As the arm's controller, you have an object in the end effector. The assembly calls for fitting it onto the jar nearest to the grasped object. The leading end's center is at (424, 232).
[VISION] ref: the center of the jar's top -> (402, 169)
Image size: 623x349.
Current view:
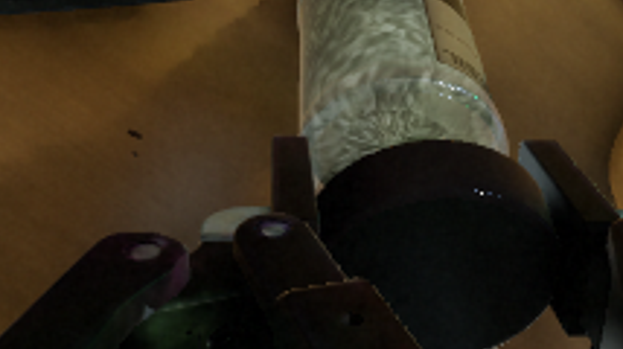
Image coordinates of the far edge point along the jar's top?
(414, 244)
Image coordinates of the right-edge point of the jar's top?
(509, 153)
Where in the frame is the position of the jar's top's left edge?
(298, 185)
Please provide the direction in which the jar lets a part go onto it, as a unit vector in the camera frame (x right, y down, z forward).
[-0.01, -0.59, 0.80]
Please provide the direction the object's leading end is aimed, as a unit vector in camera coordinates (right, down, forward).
[-0.03, -0.61, 0.79]
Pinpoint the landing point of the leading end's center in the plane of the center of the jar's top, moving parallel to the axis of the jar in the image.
(412, 158)
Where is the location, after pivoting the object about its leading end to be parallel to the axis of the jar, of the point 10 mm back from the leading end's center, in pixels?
(431, 272)
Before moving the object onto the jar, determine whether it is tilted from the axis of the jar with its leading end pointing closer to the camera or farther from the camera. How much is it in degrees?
Closer, 1 degree
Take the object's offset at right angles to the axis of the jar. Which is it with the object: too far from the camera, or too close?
Too close to the camera, 2.5 mm.
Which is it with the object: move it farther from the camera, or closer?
Move it farther from the camera, 2.5 mm.
